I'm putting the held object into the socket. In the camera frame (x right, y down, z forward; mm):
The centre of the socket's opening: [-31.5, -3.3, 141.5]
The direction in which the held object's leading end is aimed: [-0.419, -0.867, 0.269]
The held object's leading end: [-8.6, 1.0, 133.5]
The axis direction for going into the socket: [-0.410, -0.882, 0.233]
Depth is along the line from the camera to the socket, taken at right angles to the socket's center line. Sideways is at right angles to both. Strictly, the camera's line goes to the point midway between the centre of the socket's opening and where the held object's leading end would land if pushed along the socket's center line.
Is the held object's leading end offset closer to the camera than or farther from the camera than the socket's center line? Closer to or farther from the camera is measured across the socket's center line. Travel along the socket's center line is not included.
closer
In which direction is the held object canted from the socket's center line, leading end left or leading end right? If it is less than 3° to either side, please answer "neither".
neither
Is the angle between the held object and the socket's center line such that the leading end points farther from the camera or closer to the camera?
farther
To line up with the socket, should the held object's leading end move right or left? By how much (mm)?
18.1 mm left
